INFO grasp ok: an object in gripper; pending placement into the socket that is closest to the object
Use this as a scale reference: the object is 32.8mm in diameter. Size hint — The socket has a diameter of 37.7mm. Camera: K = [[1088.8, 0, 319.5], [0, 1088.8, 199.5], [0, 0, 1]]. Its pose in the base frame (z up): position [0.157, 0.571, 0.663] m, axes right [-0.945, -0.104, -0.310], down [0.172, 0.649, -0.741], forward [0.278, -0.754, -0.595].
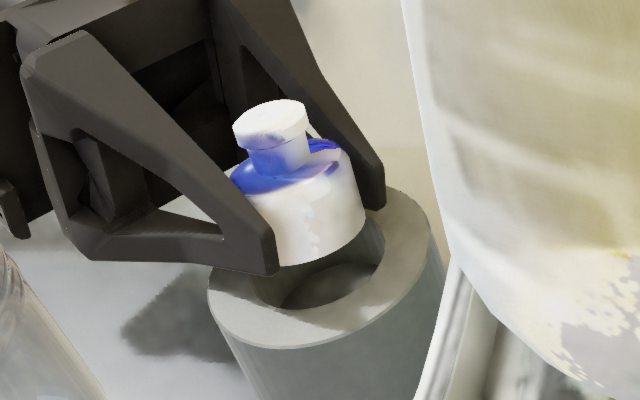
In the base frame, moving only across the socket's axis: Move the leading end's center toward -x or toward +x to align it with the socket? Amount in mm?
-x, 0.1 mm

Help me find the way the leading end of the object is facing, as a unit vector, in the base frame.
[0.01, 0.19, -0.98]

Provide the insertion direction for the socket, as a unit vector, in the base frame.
[0.00, 0.00, -1.00]

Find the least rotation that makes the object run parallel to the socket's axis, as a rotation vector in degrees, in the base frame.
[-11, 0, 0]

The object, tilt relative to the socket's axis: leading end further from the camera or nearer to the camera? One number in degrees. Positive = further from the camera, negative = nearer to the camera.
-10

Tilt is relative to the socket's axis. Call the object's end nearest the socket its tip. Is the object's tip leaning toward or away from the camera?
It's leaning toward the camera.

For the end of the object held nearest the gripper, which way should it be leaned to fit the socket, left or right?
left
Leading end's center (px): [304, 231]
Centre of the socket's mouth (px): [316, 257]
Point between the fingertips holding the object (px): [329, 221]
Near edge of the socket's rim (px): [335, 301]
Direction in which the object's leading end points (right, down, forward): [0.28, 0.85, 0.44]

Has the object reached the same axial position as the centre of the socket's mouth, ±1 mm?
No
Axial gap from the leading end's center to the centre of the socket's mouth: 9.4 mm
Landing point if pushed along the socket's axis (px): [316, 257]
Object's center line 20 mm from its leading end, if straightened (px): [278, 172]
